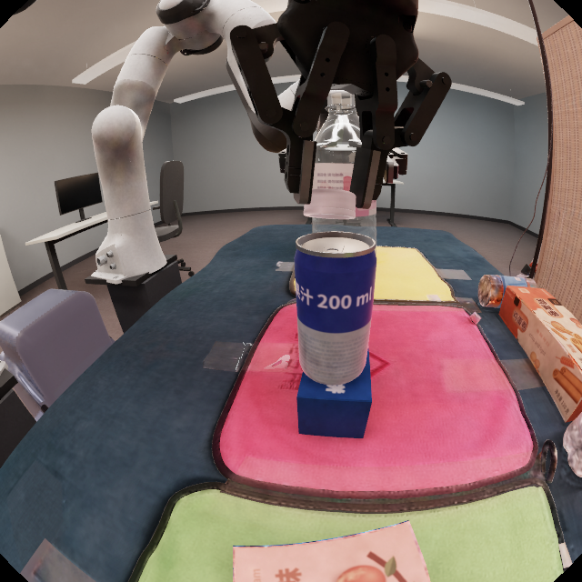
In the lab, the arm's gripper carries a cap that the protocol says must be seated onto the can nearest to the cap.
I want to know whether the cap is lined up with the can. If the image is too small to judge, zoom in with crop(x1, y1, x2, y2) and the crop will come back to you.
crop(260, 150, 410, 300)
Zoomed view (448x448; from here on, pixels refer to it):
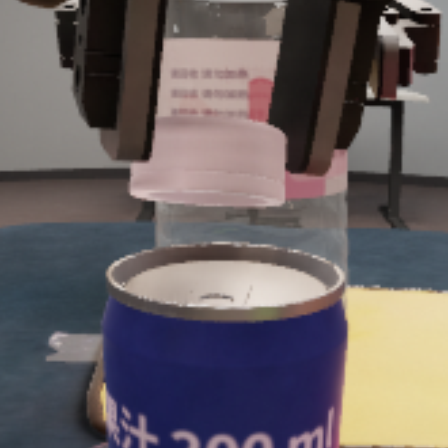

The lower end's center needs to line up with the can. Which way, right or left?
Right

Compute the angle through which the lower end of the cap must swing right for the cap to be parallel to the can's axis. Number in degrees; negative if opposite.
3

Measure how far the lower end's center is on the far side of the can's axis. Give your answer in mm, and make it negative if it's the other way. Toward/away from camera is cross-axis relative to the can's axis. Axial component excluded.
1.0

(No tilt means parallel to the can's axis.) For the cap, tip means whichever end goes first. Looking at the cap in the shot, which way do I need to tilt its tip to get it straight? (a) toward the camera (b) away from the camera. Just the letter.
b

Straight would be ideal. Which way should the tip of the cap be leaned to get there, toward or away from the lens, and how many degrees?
Away from the lens, 16°

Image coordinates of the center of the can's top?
(225,281)

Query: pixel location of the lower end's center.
(207,198)

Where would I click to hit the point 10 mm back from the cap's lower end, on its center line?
(209,152)

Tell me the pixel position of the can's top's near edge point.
(226,313)

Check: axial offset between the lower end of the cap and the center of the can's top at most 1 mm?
No

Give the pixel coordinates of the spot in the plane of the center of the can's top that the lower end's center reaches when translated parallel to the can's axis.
(207,280)

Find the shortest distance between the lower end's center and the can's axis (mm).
4.0 mm
